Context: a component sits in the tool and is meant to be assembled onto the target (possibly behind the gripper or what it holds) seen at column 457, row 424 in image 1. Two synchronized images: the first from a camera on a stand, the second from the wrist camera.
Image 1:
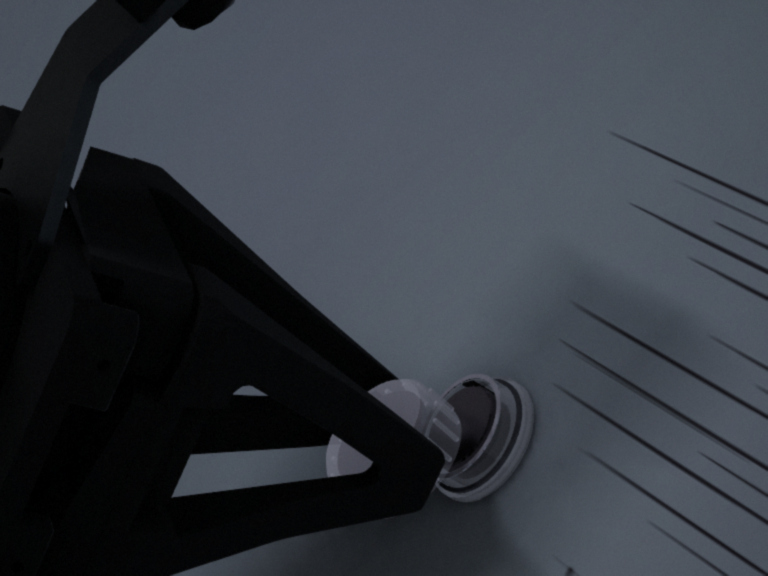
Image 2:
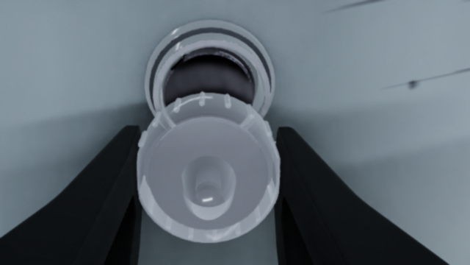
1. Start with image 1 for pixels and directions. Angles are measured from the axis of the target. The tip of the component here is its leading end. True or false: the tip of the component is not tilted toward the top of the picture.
True
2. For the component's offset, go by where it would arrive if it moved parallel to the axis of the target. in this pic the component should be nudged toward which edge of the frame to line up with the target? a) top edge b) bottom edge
a
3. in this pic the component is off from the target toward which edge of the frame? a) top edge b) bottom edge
b
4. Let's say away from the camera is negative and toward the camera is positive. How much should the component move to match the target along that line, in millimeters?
+3.9 mm
